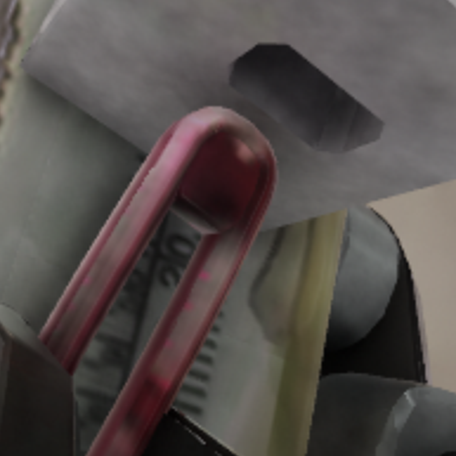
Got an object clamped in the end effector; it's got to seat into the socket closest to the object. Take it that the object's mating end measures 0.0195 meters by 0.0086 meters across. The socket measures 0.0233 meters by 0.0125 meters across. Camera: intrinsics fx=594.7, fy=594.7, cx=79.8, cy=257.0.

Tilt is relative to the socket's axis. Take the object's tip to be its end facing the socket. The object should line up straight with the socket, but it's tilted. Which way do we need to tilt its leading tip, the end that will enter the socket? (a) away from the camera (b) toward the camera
a
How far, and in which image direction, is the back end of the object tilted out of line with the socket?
7° to the left
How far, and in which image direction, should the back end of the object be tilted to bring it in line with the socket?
7° to the right
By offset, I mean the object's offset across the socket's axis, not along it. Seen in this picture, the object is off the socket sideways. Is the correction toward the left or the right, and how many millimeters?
Toward the right, 7.1 mm
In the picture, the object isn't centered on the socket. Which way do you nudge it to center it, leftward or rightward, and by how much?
Rightward, 7.1 mm
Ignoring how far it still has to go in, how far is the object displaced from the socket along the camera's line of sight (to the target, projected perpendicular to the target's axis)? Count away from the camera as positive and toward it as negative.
+4.0 mm
